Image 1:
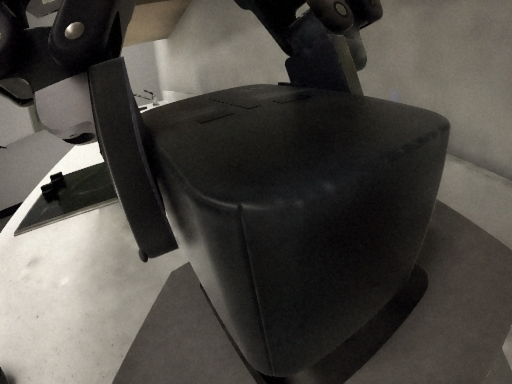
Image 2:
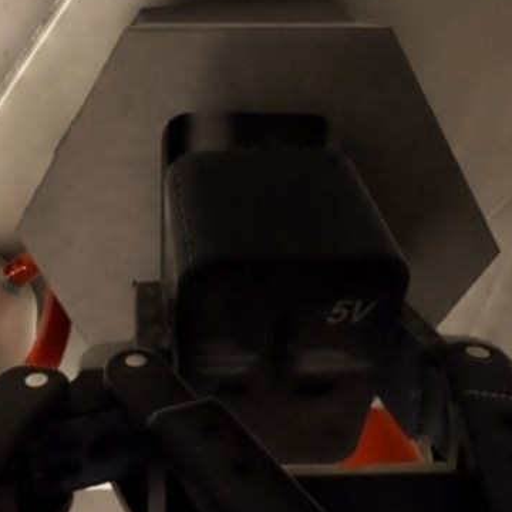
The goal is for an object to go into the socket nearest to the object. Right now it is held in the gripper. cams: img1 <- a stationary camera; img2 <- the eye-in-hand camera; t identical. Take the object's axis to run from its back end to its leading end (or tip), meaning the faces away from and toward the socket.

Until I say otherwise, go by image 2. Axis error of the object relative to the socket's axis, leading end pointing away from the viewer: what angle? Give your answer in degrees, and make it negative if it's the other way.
-21
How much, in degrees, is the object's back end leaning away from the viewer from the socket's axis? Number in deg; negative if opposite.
21
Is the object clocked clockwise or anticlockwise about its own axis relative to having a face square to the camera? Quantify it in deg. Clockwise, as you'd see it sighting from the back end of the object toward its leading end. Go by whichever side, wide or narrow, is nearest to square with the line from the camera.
Clockwise, 15 deg
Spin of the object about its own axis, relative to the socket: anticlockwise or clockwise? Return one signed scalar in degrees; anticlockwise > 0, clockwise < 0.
0
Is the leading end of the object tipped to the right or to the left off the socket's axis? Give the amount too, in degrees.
Left, 6 deg
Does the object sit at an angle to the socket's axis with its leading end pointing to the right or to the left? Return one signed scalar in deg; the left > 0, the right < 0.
6
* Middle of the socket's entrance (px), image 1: (288, 283)
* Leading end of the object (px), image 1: (268, 239)
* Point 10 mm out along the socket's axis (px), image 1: (277, 260)
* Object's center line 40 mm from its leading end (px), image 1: (250, 103)
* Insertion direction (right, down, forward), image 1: [0.41, 0.87, 0.26]
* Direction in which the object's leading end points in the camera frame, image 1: [0.12, 0.85, 0.51]
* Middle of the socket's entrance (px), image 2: (244, 241)
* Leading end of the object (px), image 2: (248, 261)
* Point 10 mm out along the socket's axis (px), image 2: (245, 253)
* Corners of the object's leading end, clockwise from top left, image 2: (165, 150), (358, 144), (314, 349), (163, 353)
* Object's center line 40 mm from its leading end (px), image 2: (277, 379)
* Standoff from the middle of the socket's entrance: 17.7 mm
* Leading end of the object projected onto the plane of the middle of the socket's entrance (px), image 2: (246, 239)
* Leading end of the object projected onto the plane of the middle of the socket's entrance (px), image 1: (289, 281)
